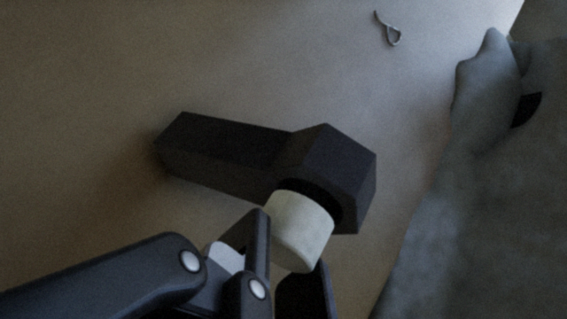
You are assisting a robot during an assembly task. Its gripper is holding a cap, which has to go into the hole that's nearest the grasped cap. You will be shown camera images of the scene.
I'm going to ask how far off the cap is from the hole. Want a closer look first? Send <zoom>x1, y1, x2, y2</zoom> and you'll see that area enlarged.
<zoom>260, 90, 430, 260</zoom>
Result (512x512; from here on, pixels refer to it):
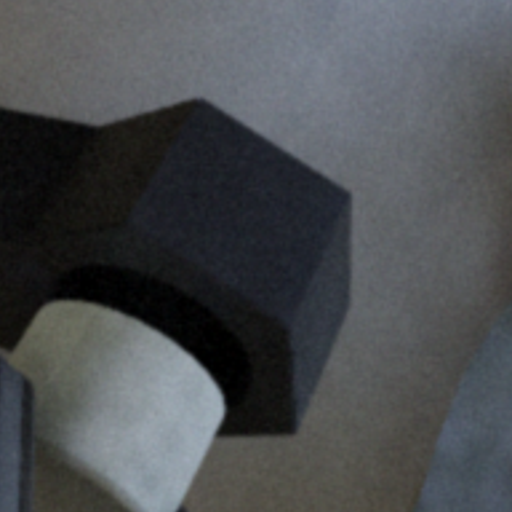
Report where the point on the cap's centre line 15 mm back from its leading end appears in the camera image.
(70, 471)
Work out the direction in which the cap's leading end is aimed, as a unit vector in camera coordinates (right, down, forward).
[0.47, -0.73, 0.49]
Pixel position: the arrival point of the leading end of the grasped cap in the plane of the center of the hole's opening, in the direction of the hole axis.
(159, 309)
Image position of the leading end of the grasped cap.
(127, 367)
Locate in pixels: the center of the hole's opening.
(147, 342)
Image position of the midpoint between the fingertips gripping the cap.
(41, 488)
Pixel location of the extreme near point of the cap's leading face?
(149, 326)
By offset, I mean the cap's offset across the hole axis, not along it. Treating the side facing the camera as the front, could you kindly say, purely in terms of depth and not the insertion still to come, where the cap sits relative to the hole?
In front of it
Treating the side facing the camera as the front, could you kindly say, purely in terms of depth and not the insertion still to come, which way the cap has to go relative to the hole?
Toward the back
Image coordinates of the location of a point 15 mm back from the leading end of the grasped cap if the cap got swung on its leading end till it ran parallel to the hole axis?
(73, 467)
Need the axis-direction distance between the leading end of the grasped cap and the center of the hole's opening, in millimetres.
10 mm
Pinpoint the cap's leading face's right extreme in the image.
(220, 421)
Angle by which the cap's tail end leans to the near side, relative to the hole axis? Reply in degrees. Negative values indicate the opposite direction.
-5.2
